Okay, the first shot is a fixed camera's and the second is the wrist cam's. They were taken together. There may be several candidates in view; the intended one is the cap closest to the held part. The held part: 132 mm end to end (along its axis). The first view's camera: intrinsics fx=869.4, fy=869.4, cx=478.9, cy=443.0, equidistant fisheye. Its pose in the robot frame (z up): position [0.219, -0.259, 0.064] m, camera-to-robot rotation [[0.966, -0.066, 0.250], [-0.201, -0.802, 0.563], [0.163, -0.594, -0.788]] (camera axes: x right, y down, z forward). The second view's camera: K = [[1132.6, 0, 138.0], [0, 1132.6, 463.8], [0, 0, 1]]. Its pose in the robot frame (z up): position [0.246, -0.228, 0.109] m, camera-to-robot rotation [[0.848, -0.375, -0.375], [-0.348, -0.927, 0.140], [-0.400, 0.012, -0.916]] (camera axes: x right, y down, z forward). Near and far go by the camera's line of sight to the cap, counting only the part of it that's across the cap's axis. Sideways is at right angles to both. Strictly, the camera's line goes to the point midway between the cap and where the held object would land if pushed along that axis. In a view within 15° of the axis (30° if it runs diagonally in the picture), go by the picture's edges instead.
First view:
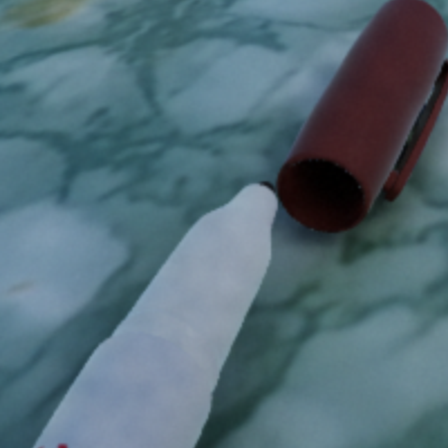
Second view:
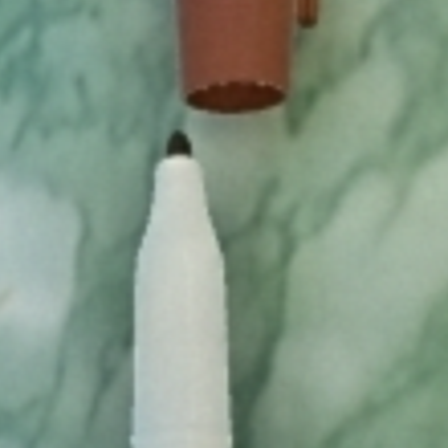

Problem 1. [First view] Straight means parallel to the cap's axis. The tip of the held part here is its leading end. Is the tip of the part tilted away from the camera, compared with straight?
Yes

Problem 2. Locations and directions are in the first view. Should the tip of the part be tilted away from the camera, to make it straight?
No

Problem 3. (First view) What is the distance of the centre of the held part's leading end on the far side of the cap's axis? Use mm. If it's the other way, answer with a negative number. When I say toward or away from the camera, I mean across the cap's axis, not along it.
-0.3
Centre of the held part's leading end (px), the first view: x=268, y=186
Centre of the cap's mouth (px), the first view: x=321, y=195
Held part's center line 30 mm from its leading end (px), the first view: x=162, y=362
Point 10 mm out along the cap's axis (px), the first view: x=291, y=254
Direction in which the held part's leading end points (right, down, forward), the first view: [0.08, -0.68, 0.73]
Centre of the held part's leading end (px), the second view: x=178, y=131
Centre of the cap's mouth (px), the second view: x=235, y=98
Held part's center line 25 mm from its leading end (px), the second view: x=181, y=389
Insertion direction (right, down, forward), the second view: [-0.01, -1.00, -0.02]
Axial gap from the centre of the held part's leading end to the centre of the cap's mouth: 3.1 mm
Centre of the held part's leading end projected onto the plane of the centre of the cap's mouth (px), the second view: x=178, y=98
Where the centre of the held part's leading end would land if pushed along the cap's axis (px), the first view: x=278, y=169
